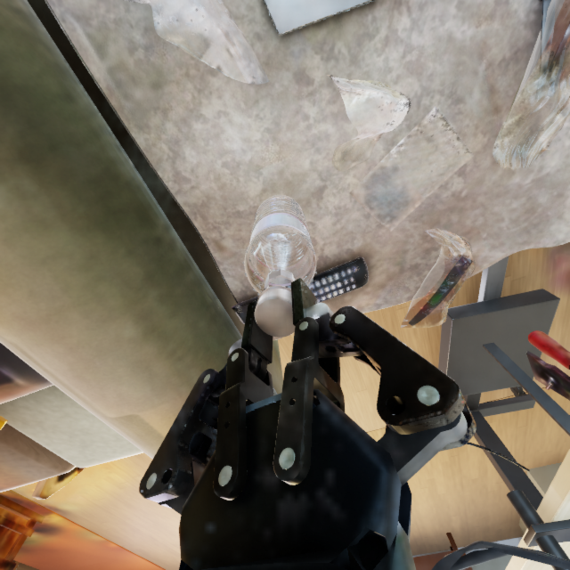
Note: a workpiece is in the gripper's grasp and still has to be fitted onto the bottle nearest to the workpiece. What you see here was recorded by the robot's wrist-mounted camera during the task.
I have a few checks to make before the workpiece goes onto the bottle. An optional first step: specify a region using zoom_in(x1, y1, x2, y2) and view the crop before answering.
zoom_in(230, 230, 340, 340)
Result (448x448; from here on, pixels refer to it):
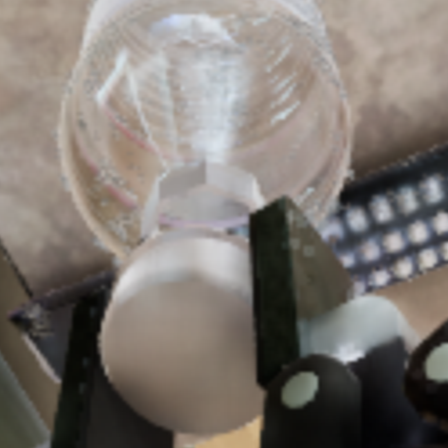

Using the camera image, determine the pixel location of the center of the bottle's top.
[206, 241]

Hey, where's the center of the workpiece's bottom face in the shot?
[205, 311]

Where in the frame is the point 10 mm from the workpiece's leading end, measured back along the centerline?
[191, 345]

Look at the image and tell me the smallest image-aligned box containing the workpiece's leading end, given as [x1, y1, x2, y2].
[112, 224, 302, 393]

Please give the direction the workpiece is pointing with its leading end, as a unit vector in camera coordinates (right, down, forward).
[0.19, -0.43, 0.88]

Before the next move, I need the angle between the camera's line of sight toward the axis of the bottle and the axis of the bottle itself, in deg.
31 degrees

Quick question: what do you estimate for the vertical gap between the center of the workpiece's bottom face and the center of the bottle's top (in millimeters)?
36 mm

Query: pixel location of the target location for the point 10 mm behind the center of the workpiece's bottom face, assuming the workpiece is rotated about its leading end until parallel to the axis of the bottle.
[206, 350]

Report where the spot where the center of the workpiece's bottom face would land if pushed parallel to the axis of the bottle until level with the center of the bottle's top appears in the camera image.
[202, 199]

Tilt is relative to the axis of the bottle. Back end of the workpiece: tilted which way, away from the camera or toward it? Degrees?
Toward the camera, 5°

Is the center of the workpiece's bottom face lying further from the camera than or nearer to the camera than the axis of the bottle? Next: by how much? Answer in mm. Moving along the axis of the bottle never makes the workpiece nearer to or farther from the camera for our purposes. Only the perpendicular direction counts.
nearer, 9 mm

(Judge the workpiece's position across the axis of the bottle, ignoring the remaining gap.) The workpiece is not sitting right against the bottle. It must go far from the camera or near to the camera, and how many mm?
Far from the camera, by 9 mm.

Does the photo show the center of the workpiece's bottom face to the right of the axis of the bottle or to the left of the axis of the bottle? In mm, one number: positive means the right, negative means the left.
-1
